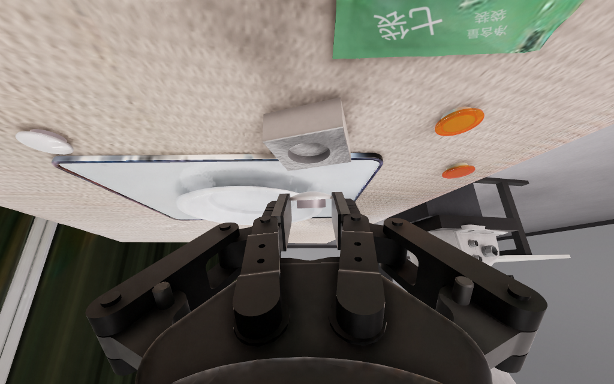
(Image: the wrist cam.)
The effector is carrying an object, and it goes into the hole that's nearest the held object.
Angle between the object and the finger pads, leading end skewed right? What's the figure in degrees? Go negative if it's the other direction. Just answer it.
-0.9
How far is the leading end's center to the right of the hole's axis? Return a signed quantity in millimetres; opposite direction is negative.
0
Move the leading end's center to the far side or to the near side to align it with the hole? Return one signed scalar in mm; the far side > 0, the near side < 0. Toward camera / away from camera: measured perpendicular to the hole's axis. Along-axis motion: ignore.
1
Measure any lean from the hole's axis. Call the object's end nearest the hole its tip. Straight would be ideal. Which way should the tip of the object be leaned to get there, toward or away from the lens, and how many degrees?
Away from the lens, 17.3°
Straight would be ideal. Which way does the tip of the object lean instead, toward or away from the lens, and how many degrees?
Toward the lens, 17.3°
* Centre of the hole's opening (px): [308, 153]
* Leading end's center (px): [310, 191]
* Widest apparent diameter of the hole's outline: 43 px
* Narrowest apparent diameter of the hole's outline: 21 px
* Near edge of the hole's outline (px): [308, 142]
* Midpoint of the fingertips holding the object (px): [311, 209]
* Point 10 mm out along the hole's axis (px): [309, 166]
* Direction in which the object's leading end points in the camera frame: [-0.05, -1.00, 0.04]
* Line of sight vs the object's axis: 87.5°
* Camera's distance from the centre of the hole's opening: 16.8 cm
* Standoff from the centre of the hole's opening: 29 mm
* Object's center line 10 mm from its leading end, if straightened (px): [311, 205]
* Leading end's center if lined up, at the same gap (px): [310, 191]
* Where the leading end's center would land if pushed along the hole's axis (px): [309, 153]
